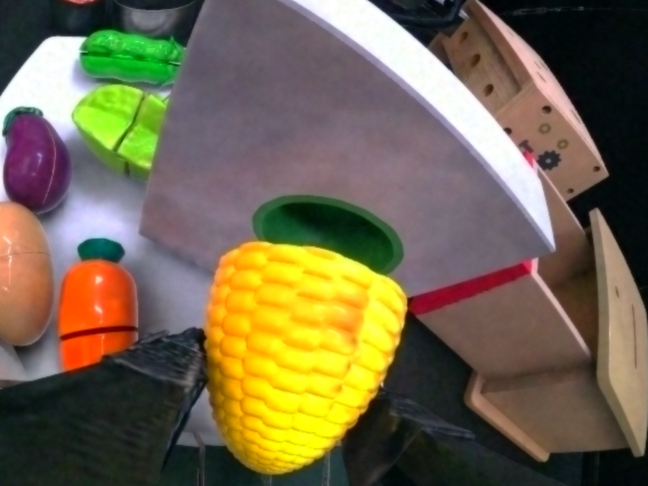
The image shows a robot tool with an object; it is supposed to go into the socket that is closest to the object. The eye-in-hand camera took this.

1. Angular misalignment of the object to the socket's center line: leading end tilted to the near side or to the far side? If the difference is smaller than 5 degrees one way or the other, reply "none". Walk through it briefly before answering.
If it were straight, the object would be seen about 68° from end-on
It's seen about 67° from end-on
Its back end leans 68 - 67 = 1° to the near side, so its leading end points to the far side
Answer: none
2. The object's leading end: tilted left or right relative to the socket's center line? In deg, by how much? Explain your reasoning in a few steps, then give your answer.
Leading end at [311, 293]
30 mm back along its center line: [272, 432]
If it were straight, that would be at [271, 432]
The difference has a component of 1.6 px right
At about 5.28 px/mm, that's 1.6 / 5.28 = 0.3 mm
Its back end leans asin(0.3 / 30) = 1° that way, so its leading end points left
Answer: 1 degree left
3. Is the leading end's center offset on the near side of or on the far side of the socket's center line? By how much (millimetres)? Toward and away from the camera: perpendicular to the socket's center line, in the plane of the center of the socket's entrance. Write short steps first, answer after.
Leading end at [311, 293], socket at [325, 245]
Gap along the axis ≈ 25.9 mm
Pushed straight in, it lands at [336, 201]
Its miss has a component of 44.6 px to the near side
Scale that way ≈ 2.01 px/mm
Offset = 44.6 / 2.01 = 22.2 mm
Answer: 22.2 mm to the near side
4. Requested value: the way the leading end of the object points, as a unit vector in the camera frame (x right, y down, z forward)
[0.25, -0.85, 0.46]
